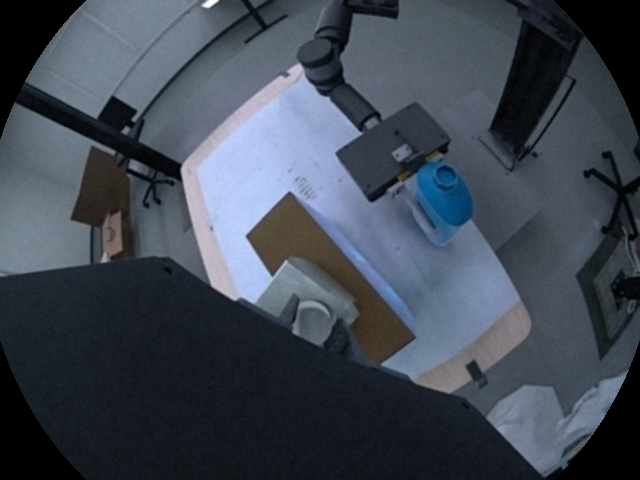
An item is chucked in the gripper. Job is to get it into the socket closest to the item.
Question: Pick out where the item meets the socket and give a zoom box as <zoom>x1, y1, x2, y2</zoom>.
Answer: <zoom>250, 250, 360, 360</zoom>
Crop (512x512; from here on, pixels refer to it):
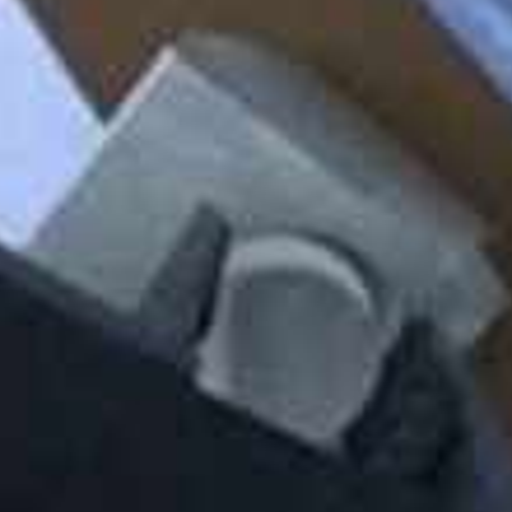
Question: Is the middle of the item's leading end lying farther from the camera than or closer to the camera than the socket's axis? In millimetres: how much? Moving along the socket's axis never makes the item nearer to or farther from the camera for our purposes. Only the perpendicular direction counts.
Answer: closer, 3 mm
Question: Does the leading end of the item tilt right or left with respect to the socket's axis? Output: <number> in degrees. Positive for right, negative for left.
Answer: 1
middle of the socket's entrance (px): [302, 325]
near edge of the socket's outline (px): [300, 234]
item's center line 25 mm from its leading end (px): [277, 382]
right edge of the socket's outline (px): [399, 322]
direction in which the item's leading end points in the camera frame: [-0.03, -0.02, 1.00]
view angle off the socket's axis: 21°
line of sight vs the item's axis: 21°
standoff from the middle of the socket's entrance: 8 mm
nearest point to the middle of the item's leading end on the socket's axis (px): [303, 341]
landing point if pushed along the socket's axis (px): [279, 308]
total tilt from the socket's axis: 1°
